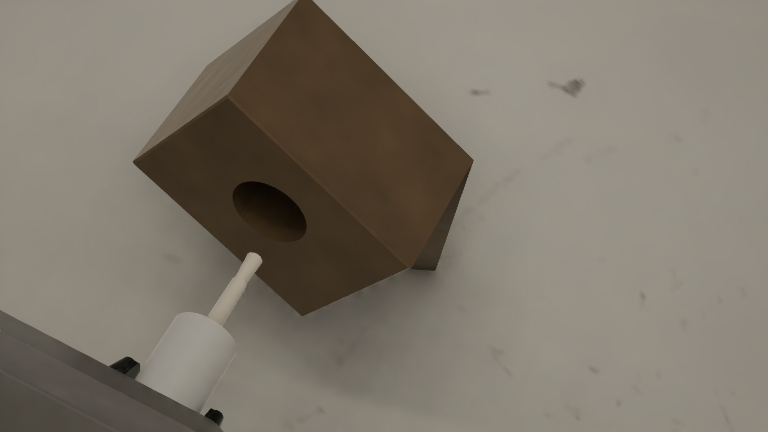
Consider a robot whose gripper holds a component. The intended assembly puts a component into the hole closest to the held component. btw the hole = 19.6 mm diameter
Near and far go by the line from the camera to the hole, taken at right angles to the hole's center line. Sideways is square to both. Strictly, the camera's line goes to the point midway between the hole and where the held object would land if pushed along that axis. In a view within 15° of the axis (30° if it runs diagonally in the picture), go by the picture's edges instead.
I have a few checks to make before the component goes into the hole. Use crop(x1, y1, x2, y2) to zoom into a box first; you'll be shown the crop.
crop(80, 102, 410, 432)
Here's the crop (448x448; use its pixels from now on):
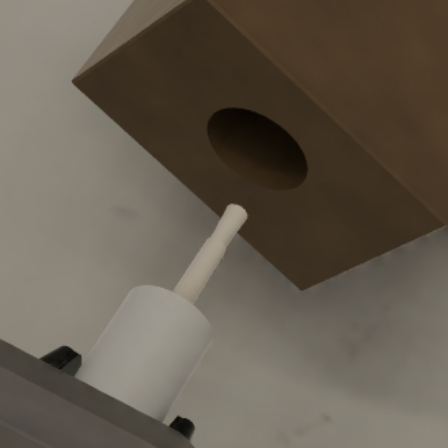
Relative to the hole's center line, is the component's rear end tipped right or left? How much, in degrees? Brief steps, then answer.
Leading end at (240, 207)
30 mm back along its center line: (154, 342)
If it were straight, that would be at (152, 339)
The difference has a component of 3.5 px right
At about 6.29 px/mm, that's 3.5 / 6.29 = 0.6 mm
Its rear end leans asin(0.6 / 30) = 1° that way, so its leading end points left
Final answer: right, 1°
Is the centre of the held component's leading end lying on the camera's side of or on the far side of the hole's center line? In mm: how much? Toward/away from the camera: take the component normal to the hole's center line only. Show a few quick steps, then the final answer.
Leading end at (240, 207), hole at (257, 149)
Gap along the axis ≈ 14.3 mm
Pushed straight in, it lands at (279, 148)
Its miss has a component of 12.9 px towards the camera
Scale that way ≈ 3.27 px/mm
Offset = 12.9 / 3.27 = 3.9 mm
Final answer: camera's side, 3.9 mm
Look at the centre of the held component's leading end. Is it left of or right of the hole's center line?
right
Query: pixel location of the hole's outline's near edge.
(275, 122)
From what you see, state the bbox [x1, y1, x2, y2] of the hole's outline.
[207, 108, 307, 189]
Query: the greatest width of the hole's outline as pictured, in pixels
113 px
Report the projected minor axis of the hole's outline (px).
63 px
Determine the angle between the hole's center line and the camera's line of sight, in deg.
56°
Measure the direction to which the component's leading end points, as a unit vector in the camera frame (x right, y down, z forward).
[0.40, -0.70, 0.59]
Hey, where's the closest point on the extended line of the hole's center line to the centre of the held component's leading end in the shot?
(217, 207)
